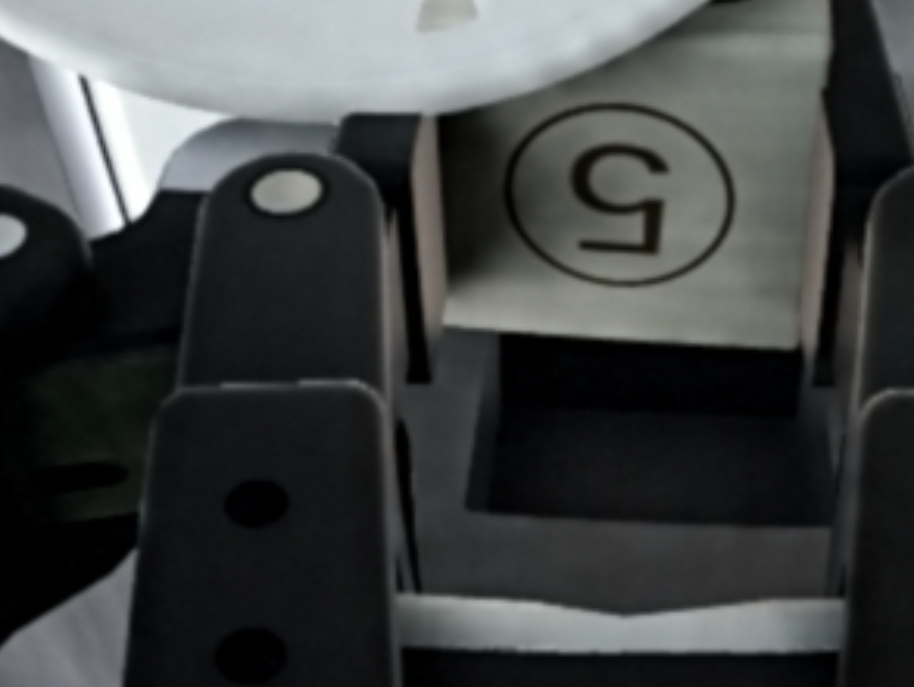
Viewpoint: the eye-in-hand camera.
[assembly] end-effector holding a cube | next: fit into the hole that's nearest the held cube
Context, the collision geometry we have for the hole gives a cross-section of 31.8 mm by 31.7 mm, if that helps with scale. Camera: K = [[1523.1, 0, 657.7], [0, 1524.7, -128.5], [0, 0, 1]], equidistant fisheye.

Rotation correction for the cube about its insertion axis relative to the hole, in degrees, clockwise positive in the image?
-2.8
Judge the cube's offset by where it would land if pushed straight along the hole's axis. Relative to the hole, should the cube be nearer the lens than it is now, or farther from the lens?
Nearer
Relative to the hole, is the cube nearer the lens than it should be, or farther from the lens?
Farther
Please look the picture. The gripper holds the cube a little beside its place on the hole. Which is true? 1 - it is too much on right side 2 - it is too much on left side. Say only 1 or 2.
2
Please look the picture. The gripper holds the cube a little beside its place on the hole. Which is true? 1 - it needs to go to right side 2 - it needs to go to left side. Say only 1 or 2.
1
